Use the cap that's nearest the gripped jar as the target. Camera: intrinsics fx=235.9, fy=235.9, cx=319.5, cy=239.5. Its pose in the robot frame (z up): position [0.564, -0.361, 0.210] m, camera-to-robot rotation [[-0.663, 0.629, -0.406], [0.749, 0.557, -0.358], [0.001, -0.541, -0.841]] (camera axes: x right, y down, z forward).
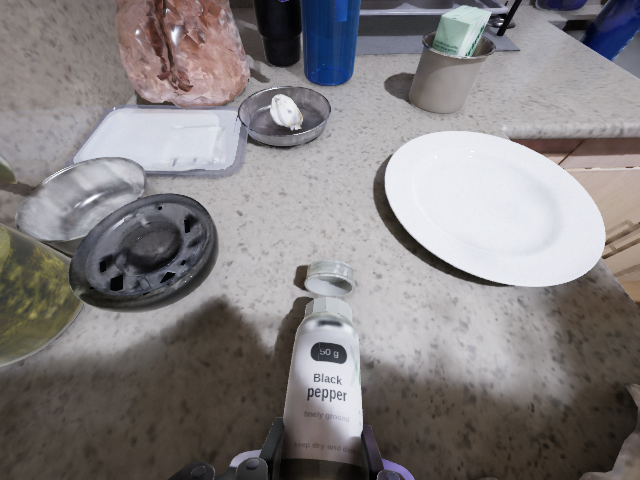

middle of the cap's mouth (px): (329, 286)
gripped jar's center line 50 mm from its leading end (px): (325, 380)
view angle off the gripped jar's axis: 57°
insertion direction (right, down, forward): [0.08, -0.81, 0.58]
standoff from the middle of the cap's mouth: 20.8 mm
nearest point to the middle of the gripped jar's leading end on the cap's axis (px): (327, 310)
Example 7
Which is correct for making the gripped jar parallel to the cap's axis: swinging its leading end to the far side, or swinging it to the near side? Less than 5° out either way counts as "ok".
near side
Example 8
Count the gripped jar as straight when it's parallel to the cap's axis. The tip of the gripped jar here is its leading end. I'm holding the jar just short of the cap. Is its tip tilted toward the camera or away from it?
Away from the camera.
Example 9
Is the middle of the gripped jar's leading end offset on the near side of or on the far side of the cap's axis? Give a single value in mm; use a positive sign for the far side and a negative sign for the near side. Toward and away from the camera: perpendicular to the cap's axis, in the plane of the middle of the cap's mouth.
0.2
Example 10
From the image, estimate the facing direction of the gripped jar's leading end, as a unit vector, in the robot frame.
[-0.76, -0.58, -0.28]
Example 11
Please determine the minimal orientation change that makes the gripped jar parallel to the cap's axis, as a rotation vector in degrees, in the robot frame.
[-8, 11, 0]
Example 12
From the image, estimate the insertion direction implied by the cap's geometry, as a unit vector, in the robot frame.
[-0.80, -0.60, -0.05]
